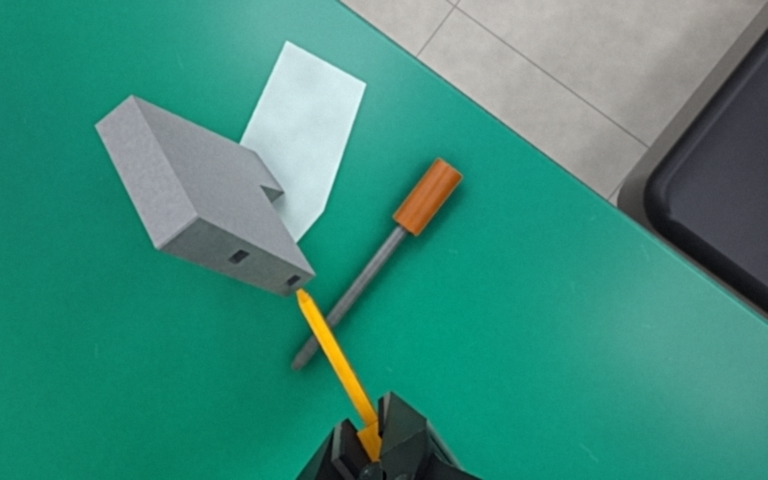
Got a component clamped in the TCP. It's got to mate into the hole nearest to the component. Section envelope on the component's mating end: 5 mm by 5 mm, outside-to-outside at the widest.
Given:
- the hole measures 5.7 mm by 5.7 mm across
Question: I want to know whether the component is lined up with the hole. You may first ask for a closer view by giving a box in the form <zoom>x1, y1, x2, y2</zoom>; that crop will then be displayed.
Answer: <zoom>220, 250, 350, 380</zoom>
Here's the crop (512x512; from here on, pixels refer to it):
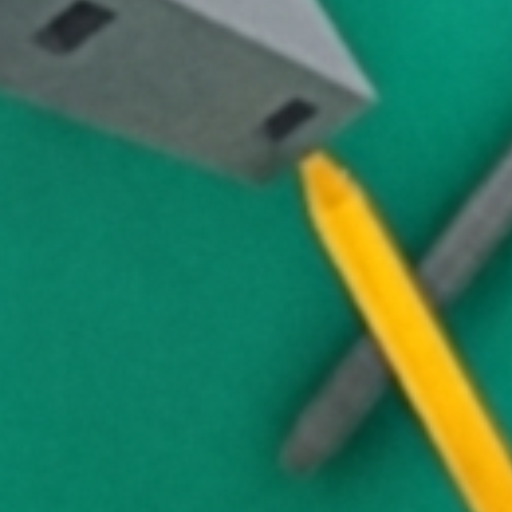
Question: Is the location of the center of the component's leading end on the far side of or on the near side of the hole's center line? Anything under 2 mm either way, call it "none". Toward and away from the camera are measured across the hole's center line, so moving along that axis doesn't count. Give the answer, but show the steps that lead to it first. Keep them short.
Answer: Leading end at (313, 158), hole at (284, 121)
Gap along the axis ≈ 4.7 mm
Pushed straight in, it lands at (289, 118)
Its miss has a component of 0.4 px to the near side
Scale that way ≈ 4.43 px/mm
Offset = 0.4 / 4.43 = 0.1 mm
Answer: none
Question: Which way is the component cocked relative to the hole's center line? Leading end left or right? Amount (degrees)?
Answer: 2 degrees right
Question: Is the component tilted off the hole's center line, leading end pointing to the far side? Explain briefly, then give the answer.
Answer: If it were straight, the component would be seen about 67° from end-on
It's seen about 72° from end-on
Its rear end leans 72 - 67 = 5° to the far side, so its leading end points to the near side
Answer: no
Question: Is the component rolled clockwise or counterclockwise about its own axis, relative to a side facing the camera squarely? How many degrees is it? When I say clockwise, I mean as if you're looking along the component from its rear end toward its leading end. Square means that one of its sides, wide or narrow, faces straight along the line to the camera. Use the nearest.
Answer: Hard to tell from this view: somewhere between 19 degrees clockwise and 15 degrees counterclockwise. I'd look again from closer, or from another side.
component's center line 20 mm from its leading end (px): (415, 341)
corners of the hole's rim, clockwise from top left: (247, 133), (295, 96), (321, 109), (275, 145)
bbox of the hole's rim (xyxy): [247, 96, 321, 145]
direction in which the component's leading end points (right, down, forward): [-0.51, -0.80, 0.31]
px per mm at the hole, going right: 10.8
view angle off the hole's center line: 65 degrees
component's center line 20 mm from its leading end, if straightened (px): (418, 333)
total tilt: 6 degrees
